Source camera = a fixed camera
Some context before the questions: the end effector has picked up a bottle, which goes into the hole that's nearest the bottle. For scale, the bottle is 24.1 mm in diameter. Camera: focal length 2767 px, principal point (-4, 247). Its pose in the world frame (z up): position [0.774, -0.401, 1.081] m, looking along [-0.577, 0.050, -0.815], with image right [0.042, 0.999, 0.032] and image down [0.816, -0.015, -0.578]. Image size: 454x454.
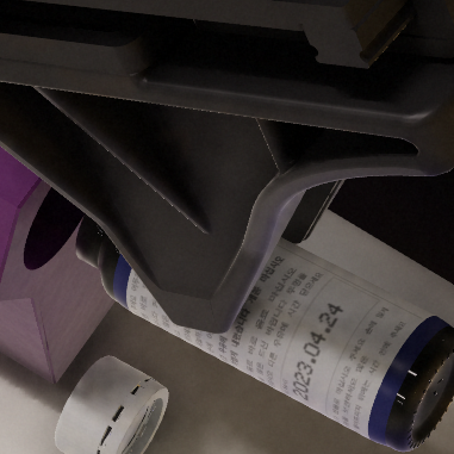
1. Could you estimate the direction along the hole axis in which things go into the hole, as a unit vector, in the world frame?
[-0.61, -0.79, 0.00]

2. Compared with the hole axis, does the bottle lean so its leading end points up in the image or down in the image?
Down

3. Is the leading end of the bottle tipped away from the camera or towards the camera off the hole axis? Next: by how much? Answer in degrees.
Away, 6 degrees

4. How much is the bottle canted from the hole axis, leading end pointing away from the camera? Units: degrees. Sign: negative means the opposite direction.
6

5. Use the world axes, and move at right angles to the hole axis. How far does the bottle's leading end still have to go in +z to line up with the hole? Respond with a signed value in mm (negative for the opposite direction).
-2.3

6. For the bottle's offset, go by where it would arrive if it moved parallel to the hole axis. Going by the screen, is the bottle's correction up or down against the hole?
The correction is down on the screen.

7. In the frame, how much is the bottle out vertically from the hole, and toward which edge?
1.4 mm, toward the top edge

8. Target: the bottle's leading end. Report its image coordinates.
(100, 220)

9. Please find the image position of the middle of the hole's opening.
(64, 207)

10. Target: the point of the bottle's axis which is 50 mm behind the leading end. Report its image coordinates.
(337, 343)

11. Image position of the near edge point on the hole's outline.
(45, 197)

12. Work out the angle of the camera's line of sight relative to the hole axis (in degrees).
73 degrees

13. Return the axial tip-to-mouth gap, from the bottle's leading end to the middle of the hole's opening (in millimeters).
7.8 mm

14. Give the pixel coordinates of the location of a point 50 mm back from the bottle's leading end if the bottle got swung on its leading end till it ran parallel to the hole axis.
(336, 357)

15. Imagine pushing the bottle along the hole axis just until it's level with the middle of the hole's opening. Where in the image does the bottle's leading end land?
(65, 199)
